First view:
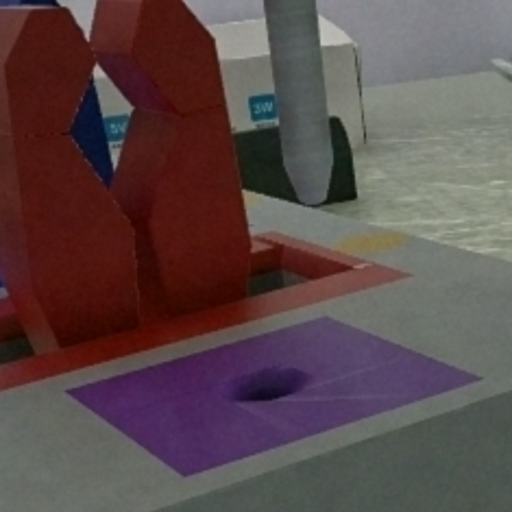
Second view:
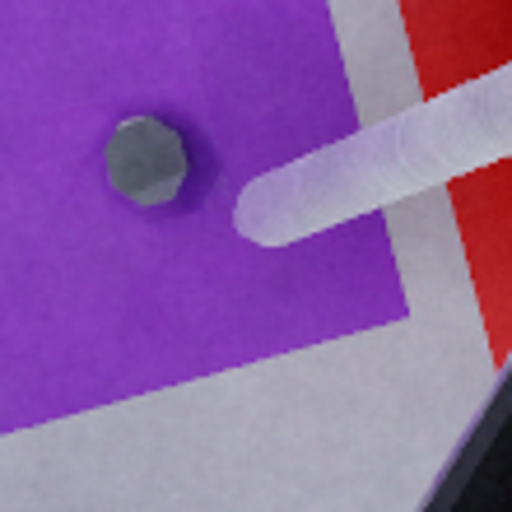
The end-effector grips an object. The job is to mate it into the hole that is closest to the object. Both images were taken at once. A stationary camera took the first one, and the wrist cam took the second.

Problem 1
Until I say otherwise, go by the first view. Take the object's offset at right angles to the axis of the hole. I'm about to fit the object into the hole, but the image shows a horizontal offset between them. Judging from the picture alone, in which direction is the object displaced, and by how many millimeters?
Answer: Right, 7.8 mm.

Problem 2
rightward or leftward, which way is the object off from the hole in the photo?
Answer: rightward

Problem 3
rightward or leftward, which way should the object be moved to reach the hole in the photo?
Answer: leftward

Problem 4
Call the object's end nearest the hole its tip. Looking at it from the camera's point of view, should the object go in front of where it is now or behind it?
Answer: front

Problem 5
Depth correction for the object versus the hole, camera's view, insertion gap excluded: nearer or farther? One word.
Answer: nearer

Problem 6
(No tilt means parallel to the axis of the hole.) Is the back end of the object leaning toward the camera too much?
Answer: Yes

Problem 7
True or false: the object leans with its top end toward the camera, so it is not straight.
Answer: True
